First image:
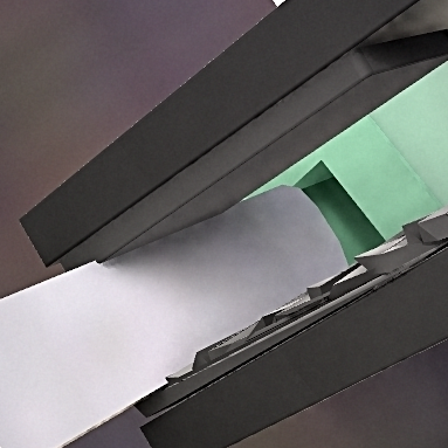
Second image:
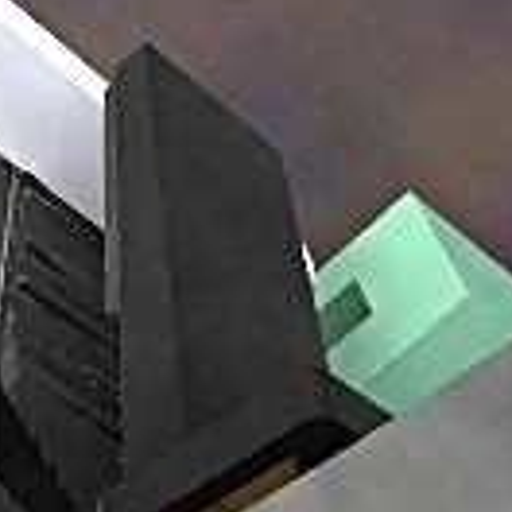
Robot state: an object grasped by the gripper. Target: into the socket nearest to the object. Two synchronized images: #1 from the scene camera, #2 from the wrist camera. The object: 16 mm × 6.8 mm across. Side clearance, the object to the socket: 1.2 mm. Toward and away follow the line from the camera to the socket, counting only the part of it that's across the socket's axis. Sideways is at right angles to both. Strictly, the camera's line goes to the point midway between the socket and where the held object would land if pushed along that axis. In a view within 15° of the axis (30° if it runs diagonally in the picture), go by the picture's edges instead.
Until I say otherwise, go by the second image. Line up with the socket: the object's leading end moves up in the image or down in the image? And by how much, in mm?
1 mm down
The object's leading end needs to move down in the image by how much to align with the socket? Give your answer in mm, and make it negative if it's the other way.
1
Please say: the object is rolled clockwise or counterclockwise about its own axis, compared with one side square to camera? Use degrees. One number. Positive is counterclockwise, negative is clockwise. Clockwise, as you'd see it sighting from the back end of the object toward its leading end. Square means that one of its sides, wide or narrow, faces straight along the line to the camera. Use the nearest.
-27
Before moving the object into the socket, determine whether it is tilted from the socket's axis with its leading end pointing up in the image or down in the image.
down
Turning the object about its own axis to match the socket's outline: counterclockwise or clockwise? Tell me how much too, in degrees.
7° counterclockwise
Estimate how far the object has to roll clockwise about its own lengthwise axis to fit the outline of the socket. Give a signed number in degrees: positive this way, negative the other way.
-7
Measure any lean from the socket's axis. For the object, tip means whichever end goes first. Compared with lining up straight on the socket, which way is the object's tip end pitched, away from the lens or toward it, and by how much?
Toward the lens, 4°
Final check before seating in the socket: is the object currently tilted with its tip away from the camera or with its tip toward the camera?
It is tilted with its tip 4° toward the camera.
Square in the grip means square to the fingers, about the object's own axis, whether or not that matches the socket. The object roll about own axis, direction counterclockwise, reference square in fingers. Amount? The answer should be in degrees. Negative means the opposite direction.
2
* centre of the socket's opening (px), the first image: (338,226)
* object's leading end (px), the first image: (311,235)
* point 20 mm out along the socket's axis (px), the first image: (280,253)
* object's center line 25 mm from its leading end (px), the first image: (221,280)
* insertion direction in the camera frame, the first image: [0.44, -0.19, 0.88]
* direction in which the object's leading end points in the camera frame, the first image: [0.49, -0.23, 0.84]
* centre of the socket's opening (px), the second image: (321,331)
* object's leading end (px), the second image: (289,304)
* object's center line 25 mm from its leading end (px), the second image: (178,218)
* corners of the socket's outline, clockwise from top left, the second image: (272,348), (356,277), (372,313), (286,385)
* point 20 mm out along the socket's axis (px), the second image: (238,273)
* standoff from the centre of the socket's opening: 8 mm
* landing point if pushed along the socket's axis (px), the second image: (323,328)
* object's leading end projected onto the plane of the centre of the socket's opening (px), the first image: (334,224)
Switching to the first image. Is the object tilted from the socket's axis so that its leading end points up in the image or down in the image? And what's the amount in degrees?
1° up
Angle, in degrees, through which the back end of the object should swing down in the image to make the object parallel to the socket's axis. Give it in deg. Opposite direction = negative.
-1
